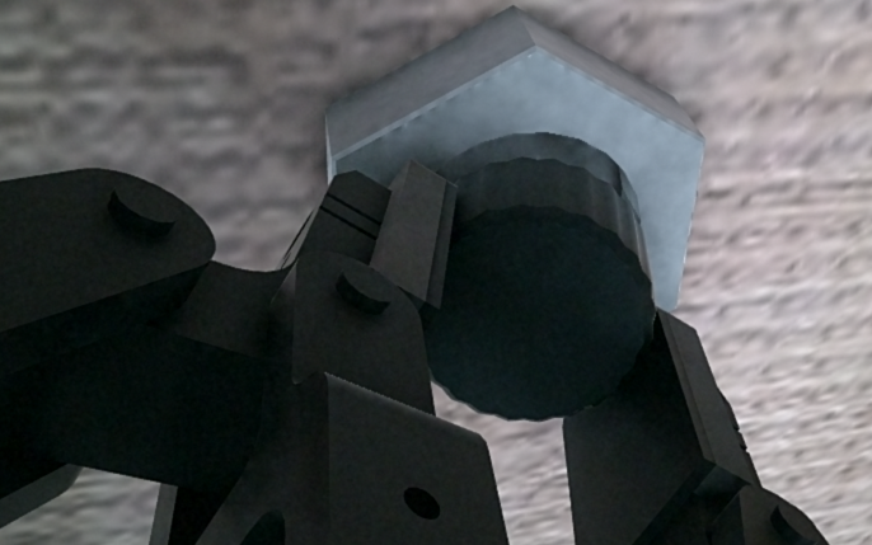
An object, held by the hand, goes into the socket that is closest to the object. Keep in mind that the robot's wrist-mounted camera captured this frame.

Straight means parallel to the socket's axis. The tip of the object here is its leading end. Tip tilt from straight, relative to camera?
11° away from the camera.

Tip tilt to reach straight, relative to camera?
11° toward the camera.

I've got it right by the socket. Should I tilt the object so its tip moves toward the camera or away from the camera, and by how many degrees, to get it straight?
Tip toward the camera, 11°

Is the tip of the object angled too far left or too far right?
Too far right

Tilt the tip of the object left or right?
Left

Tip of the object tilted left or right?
Right
